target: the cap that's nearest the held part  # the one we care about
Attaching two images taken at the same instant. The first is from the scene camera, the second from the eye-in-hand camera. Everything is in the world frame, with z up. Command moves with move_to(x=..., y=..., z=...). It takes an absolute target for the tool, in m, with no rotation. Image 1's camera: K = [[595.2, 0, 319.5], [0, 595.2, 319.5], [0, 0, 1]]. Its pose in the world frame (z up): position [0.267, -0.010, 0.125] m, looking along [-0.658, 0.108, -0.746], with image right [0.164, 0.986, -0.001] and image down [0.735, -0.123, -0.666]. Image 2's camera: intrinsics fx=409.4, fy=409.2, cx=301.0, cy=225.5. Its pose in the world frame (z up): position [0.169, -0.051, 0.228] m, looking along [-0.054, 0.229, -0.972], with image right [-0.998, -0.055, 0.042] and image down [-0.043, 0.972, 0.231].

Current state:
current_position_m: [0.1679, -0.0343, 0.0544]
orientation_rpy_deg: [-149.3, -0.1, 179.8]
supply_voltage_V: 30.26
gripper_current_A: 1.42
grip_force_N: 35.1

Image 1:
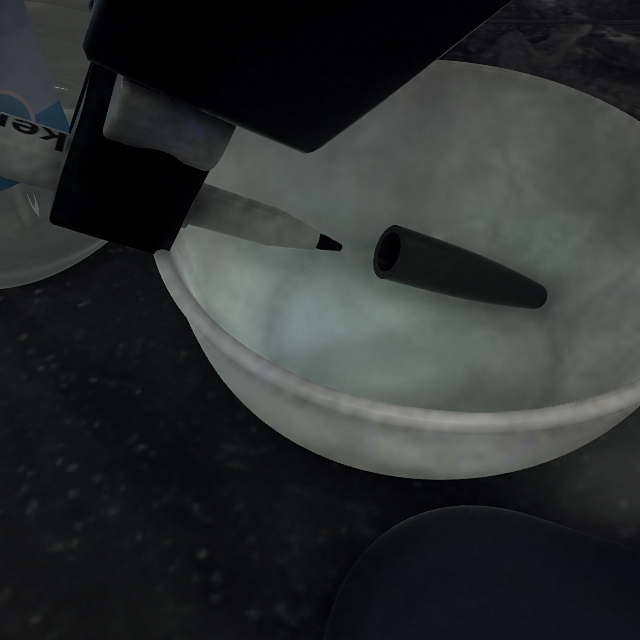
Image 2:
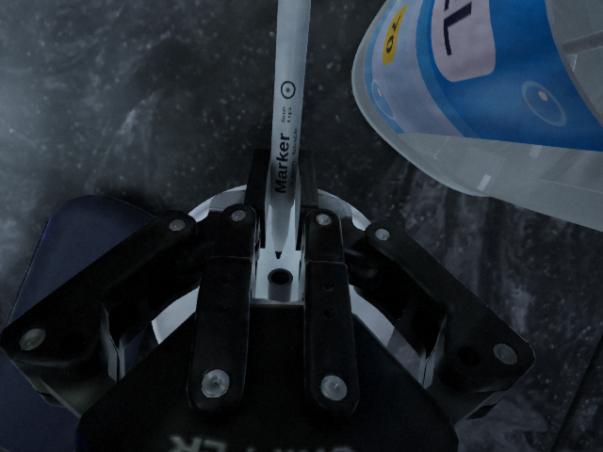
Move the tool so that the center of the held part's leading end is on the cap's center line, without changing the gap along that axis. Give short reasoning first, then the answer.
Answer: Now at [0.1679, -0.0343, 0.0544]
Move by [-0.0016, 0.0007, 0.0014]
x: 0.1679 - 0.0016 = 0.1663
y: -0.0343 + 0.0007 = -0.0336
z: 0.0544 + 0.0014 = 0.0558
Final answer: move_to(x=0.1663, y=-0.0336, z=0.0558)

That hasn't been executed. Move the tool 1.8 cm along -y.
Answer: move_to(x=0.1679, y=-0.0523, z=0.0544)
